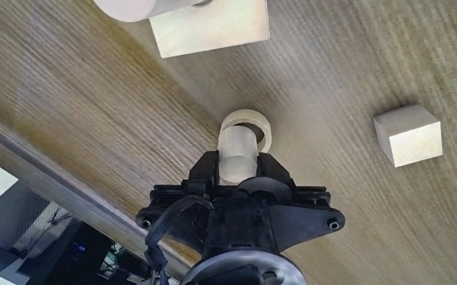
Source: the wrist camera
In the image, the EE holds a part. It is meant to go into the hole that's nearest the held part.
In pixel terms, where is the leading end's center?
x=237, y=140
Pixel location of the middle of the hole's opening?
x=245, y=140
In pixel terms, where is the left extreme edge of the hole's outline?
x=224, y=138
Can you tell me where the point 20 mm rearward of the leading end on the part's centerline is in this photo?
x=237, y=158
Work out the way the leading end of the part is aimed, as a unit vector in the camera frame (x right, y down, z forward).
[0.02, -0.67, 0.74]
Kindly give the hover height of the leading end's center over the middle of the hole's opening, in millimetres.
5
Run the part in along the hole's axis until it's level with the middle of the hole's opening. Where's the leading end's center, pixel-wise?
x=237, y=137
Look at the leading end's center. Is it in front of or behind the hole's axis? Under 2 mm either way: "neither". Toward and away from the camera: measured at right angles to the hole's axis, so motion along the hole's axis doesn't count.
In front
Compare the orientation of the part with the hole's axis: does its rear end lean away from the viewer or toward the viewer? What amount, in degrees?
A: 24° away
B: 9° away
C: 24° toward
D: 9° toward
B
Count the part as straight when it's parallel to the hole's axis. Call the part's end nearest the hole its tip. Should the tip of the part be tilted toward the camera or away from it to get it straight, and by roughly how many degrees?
Away from the camera, 9°
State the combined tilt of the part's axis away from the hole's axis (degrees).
10
